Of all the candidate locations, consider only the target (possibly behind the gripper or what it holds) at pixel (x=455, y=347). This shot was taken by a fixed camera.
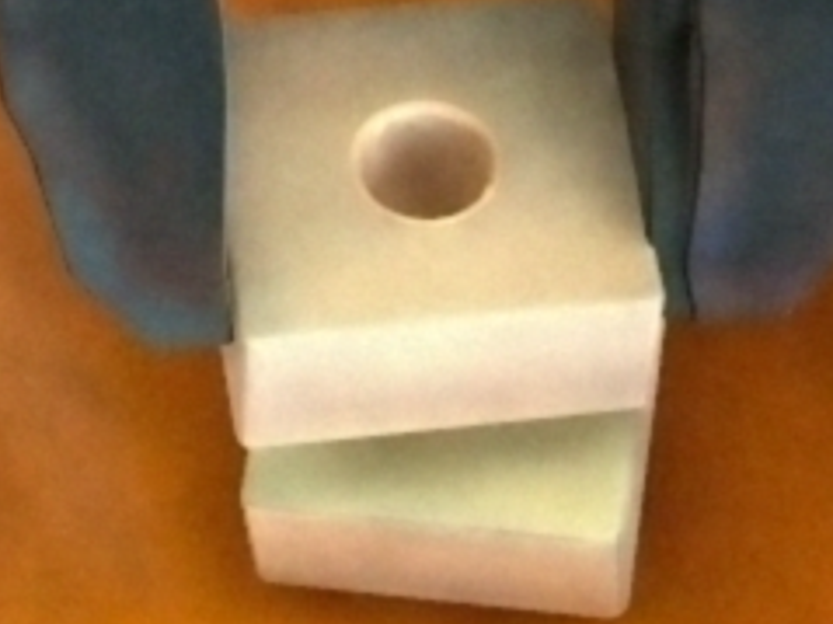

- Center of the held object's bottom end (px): (415, 270)
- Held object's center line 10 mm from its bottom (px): (421, 194)
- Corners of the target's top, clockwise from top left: (293, 154), (671, 192), (623, 548), (235, 506)
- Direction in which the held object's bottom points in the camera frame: [-0.06, 0.56, 0.83]
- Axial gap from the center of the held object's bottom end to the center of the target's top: 6.6 mm
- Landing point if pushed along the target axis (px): (419, 307)
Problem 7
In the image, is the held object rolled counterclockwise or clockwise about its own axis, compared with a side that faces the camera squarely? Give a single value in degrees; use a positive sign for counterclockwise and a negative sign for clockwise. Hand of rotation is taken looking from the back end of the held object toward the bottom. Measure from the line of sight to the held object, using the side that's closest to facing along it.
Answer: 13
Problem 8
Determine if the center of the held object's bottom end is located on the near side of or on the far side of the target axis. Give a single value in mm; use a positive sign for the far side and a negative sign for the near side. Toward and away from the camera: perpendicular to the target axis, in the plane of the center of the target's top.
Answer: 3.7
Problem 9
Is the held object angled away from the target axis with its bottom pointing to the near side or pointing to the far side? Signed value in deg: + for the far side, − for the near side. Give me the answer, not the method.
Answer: -9
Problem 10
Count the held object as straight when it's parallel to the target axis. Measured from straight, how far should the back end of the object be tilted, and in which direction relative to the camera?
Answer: 9°, toward the camera
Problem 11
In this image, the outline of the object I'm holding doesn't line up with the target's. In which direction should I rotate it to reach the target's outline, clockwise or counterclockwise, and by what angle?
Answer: Clockwise, 17°.
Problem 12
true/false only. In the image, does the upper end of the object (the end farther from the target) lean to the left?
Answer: false
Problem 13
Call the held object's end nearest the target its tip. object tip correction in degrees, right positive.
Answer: 7
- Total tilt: 11°
